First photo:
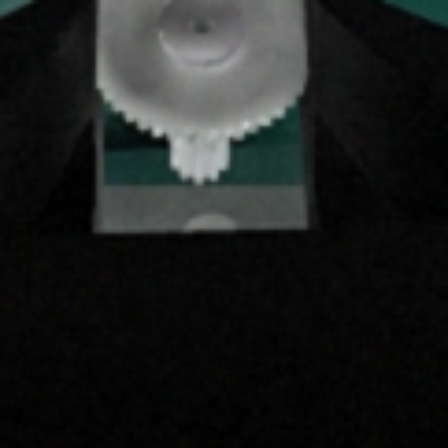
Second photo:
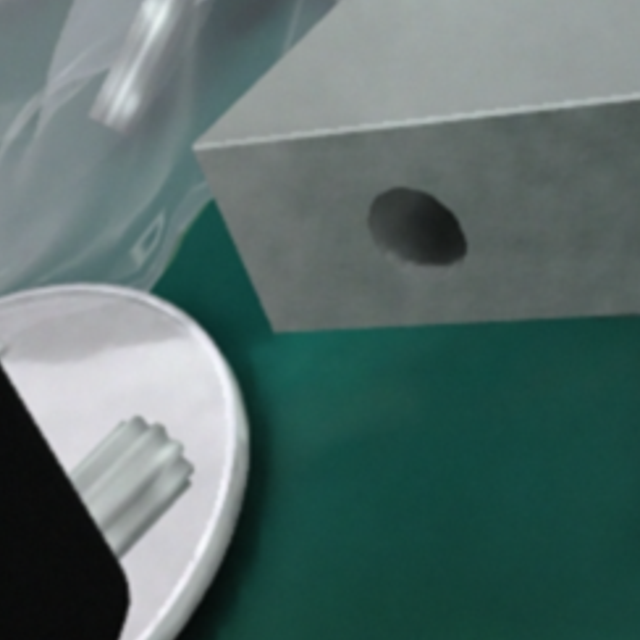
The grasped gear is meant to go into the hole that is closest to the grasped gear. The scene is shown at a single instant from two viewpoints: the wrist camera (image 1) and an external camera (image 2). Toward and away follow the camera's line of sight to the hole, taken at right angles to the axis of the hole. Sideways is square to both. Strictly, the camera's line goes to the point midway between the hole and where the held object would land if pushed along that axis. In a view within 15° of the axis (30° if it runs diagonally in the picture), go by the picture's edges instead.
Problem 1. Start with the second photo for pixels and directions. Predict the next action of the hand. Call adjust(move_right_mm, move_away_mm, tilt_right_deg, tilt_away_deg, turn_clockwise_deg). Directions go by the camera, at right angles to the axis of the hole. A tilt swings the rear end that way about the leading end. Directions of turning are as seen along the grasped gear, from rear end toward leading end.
adjust(3.7, 1.0, 3, -4, 0)

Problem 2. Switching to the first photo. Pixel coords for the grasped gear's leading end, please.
(199, 158)

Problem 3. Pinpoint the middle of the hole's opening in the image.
(210, 244)

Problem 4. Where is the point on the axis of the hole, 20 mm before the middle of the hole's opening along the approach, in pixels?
(198, 175)

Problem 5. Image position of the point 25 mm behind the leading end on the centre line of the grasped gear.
(201, 37)

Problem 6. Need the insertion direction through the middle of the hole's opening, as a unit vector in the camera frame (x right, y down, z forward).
[0.05, 0.45, 0.89]

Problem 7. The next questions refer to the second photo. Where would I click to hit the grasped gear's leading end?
(155, 454)

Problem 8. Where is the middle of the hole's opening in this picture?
(416, 234)

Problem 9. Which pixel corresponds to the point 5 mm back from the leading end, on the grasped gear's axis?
(108, 502)

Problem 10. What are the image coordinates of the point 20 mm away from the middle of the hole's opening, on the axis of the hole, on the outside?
(283, 392)

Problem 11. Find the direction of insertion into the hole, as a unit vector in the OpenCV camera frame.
[0.48, -0.51, 0.71]

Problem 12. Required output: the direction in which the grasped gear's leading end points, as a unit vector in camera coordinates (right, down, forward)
[0.54, -0.52, 0.66]

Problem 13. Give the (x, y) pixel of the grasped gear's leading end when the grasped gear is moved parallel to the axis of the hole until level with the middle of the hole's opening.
(385, 194)

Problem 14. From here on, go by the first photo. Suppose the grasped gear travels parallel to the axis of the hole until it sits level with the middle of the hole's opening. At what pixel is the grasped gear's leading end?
(220, 271)
